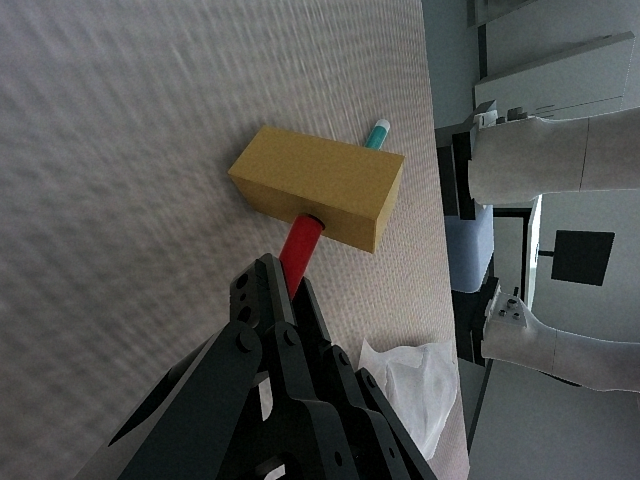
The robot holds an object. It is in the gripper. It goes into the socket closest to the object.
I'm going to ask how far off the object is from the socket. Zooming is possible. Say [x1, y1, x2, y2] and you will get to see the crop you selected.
[240, 190, 370, 320]
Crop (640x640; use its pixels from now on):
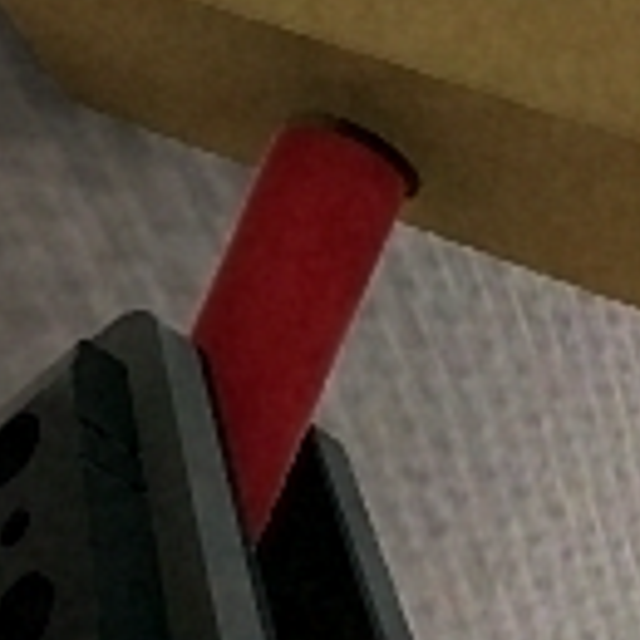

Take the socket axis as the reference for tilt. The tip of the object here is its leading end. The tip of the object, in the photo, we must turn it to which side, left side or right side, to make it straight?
right

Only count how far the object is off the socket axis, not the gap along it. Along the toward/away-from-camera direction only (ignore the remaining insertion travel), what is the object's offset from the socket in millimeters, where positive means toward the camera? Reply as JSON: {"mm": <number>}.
{"mm": 7}

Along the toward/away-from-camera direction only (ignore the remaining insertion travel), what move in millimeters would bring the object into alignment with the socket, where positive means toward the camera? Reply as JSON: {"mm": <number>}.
{"mm": -7}

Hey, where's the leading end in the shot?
(338, 169)

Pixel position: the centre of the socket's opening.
(353, 156)

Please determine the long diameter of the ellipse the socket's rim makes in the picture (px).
151

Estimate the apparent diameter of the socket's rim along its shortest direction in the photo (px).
59

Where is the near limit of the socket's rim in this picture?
(368, 129)

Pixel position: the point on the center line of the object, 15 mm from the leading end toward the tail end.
(284, 296)

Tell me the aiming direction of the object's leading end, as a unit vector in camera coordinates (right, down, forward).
[0.34, -0.86, 0.39]

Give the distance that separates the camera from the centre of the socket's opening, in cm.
13.3 cm

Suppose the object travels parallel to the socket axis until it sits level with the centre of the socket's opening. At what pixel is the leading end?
(360, 129)
